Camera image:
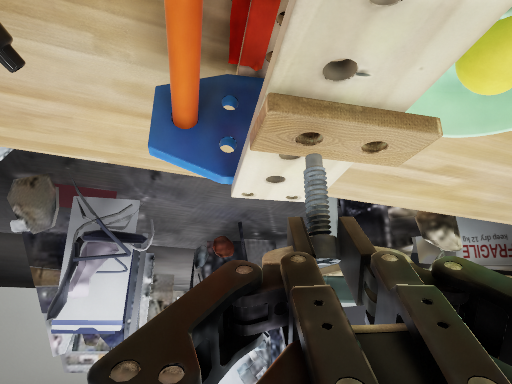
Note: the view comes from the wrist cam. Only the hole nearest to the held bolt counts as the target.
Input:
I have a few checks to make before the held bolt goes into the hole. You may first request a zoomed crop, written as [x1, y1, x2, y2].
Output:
[250, 90, 390, 230]
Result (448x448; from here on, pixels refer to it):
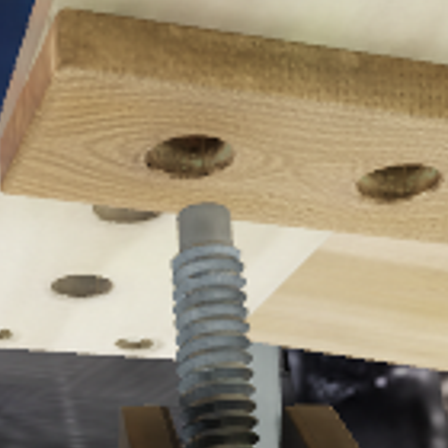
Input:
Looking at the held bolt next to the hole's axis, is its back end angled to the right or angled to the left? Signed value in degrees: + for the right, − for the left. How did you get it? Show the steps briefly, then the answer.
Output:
Leading end at [203, 212]
30 mm back along its center line: [217, 398]
If it were straight, that would be at [212, 398]
The difference has a component of 4.9 px to the right
At about 6.93 px/mm, that's 4.9 / 6.93 = 0.7 mm
Its back end leans asin(0.7 / 30) = 1° that way, so its leading end points to the left
=> 1
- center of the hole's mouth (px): [189, 157]
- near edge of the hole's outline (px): [188, 136]
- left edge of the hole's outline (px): [147, 160]
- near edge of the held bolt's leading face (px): [202, 200]
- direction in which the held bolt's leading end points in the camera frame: [-0.01, -0.94, 0.35]
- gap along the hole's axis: 9.0 mm
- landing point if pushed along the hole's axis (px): [200, 161]
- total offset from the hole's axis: 2.1 mm
